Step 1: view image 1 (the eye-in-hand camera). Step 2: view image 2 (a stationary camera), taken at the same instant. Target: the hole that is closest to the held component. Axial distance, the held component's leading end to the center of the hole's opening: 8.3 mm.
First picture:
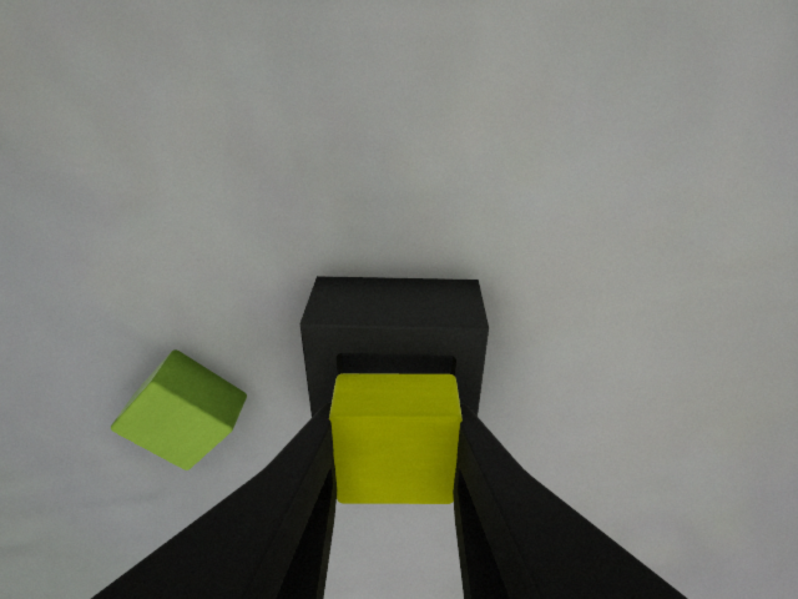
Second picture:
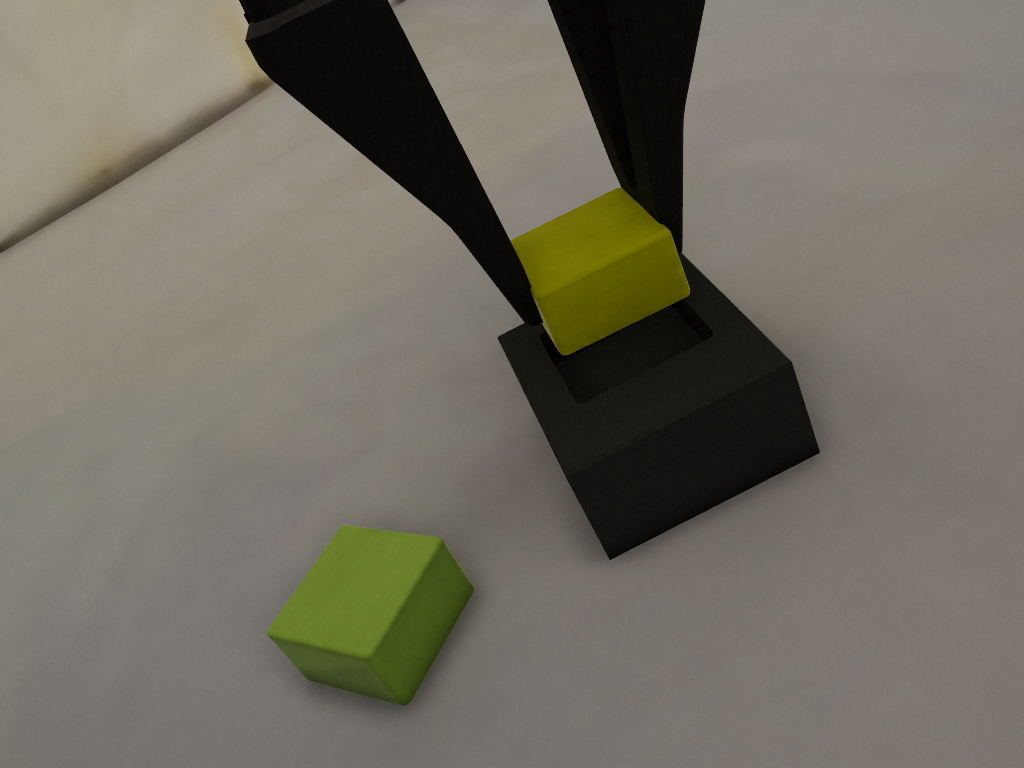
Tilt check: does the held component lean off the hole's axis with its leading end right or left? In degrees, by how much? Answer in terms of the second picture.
left, 1 degree
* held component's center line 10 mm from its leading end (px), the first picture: (395, 447)
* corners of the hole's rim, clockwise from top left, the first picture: (335, 352), (456, 355), (449, 440), (342, 437)
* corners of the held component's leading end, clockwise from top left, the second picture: (527, 300), (643, 243), (694, 295), (563, 360)
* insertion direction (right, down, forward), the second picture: [0.39, 0.74, 0.55]

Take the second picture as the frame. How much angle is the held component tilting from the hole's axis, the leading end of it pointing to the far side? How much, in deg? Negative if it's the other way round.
-1
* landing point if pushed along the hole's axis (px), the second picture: (619, 329)
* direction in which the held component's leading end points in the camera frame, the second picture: [0.37, 0.76, 0.53]
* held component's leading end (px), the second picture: (605, 298)

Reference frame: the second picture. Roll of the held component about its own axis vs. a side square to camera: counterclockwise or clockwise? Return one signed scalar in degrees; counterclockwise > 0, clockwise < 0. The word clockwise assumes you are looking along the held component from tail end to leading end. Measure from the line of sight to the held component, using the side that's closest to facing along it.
8
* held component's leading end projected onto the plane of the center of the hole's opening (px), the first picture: (397, 392)
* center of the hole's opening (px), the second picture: (621, 335)
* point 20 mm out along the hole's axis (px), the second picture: (587, 257)
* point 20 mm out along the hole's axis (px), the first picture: (392, 460)
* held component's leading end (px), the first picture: (396, 416)

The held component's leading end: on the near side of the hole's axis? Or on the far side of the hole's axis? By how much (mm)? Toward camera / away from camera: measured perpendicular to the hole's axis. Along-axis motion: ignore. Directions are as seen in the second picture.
far side, 2.2 mm

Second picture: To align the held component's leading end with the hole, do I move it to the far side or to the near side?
near side
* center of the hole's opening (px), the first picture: (395, 399)

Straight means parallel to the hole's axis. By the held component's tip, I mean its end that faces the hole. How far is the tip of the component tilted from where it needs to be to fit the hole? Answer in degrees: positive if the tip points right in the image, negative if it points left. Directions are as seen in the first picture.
-2°

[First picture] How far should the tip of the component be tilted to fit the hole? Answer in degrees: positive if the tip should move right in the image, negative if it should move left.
+2°
